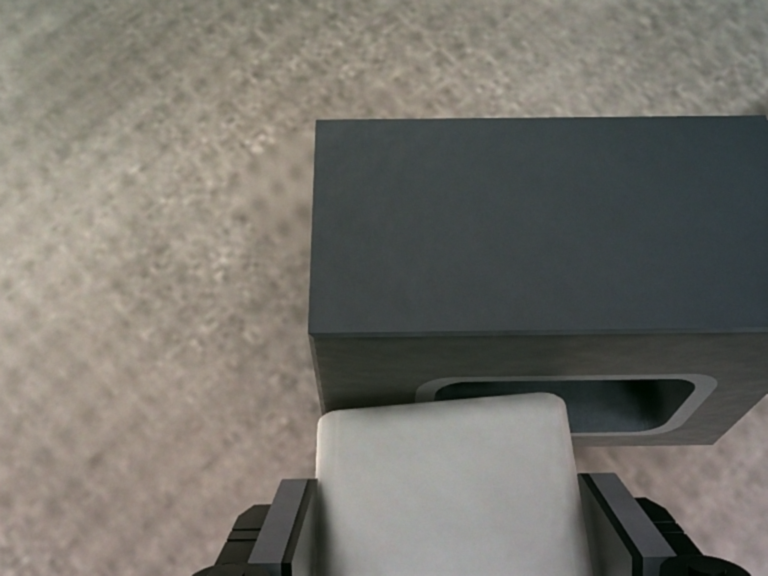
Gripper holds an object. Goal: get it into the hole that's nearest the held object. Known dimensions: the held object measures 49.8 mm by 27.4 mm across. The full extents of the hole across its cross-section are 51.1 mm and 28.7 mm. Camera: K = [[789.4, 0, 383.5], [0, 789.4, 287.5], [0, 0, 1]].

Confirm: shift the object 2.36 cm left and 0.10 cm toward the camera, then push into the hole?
Not yet. That move goes the wrong way. Tilt the object's back end 5° away from the camera, pivoting on its leading end. Twist it 10° clockwise, as seen from its back end. Move the object 2.36 cm right and 0.10 cm toward the camera. Then guide it straight in.

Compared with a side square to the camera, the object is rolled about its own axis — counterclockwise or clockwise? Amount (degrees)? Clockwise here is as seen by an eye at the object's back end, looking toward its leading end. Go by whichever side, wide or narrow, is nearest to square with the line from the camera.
Counterclockwise, 5°

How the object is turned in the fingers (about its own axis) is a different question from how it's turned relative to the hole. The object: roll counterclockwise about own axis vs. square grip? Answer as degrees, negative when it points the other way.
8

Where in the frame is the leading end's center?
[443, 429]

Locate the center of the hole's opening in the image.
[556, 408]

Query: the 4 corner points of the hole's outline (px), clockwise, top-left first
[436, 382], [704, 378], [659, 431], [428, 435]

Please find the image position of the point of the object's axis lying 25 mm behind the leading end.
[450, 550]

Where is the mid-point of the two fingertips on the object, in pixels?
[448, 531]

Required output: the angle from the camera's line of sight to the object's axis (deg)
65°

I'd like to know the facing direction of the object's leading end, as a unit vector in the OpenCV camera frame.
[-0.01, -0.81, 0.58]

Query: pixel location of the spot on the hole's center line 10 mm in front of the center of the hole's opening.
[562, 455]

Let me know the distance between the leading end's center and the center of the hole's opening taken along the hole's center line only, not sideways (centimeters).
0.24 cm

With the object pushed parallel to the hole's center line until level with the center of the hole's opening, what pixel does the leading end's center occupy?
[442, 419]

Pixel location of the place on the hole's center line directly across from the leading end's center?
[558, 419]
